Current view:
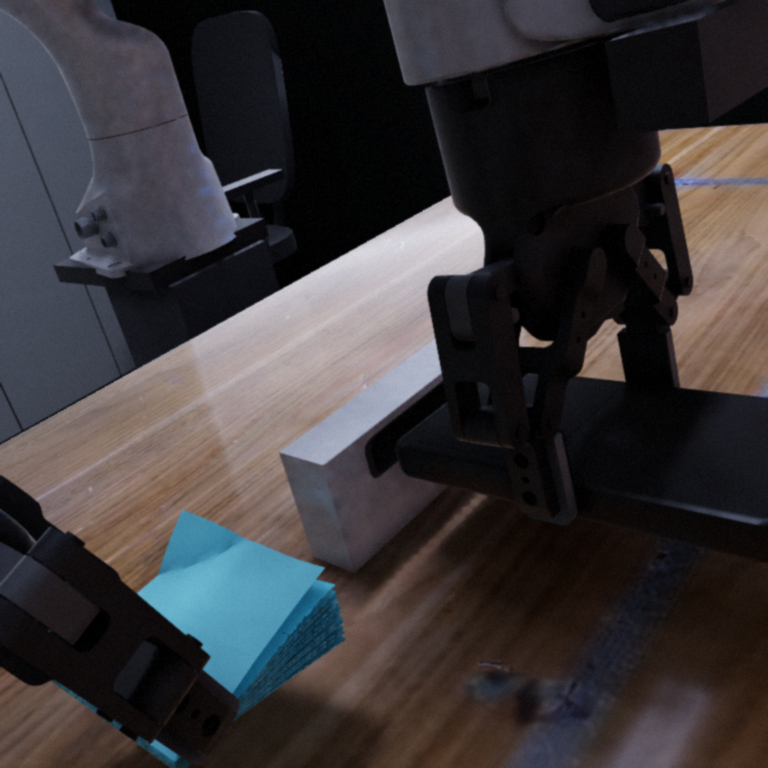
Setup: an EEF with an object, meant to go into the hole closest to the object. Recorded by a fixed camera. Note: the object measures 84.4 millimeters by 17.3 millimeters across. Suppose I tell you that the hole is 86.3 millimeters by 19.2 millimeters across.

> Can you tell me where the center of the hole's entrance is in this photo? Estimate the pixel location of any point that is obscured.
(429, 413)
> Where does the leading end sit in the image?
(445, 416)
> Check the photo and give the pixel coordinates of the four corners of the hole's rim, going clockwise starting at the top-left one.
(368, 441), (475, 356), (481, 389), (377, 476)
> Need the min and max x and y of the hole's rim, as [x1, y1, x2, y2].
[368, 356, 481, 476]
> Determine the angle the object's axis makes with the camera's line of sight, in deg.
52
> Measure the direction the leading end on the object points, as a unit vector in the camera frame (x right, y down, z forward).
[-0.72, -0.10, 0.68]
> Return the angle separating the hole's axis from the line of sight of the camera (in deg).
53
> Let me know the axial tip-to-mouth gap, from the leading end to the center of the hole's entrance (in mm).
10.1
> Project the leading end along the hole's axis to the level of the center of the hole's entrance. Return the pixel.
(429, 413)
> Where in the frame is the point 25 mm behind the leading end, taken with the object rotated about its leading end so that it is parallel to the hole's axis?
(488, 425)
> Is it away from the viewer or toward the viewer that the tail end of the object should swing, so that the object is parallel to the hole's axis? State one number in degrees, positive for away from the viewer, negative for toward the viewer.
2
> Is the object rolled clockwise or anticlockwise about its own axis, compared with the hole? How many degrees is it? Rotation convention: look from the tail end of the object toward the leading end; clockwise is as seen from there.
1° clockwise
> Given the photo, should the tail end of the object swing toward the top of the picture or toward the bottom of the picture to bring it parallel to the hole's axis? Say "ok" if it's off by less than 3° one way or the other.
ok
